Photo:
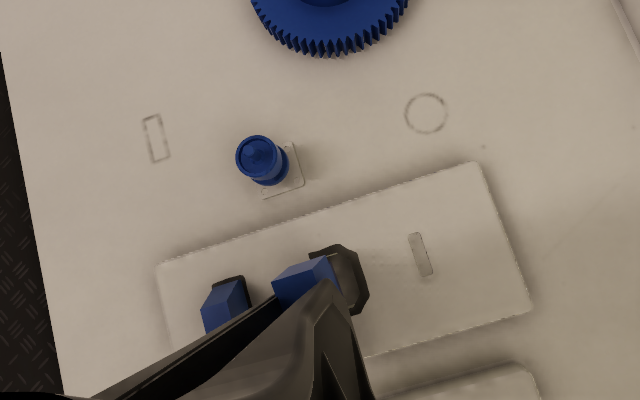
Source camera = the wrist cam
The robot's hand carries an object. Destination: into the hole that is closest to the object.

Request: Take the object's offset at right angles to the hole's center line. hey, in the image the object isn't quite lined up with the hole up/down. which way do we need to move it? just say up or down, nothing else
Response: up
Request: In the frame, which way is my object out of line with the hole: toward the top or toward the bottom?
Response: bottom
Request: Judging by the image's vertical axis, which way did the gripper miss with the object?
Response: Down
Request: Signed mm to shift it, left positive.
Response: -4 mm
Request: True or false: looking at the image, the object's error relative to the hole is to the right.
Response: False
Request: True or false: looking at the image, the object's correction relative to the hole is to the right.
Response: True
